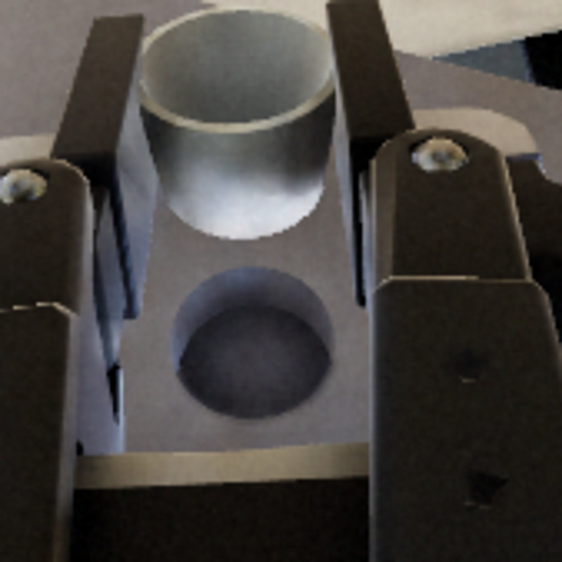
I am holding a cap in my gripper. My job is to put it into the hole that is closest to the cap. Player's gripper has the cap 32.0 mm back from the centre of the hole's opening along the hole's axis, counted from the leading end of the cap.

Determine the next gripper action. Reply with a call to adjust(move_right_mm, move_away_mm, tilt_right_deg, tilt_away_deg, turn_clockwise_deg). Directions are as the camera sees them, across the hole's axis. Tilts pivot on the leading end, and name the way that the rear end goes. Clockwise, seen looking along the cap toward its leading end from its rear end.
adjust(-0.6, -5.6, 0, -11, 0)

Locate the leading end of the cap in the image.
(244, 183)

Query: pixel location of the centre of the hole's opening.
(251, 338)

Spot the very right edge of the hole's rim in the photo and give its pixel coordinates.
(334, 332)

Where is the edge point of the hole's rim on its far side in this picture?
(246, 266)

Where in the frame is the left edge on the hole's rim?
(169, 344)

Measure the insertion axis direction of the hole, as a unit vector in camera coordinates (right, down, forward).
[0.06, 0.71, 0.71]

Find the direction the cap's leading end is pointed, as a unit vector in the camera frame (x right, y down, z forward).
[0.06, 0.82, 0.56]

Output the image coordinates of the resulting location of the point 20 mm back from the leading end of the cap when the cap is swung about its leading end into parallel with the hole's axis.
(236, 84)

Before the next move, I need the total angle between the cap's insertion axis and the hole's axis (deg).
11°
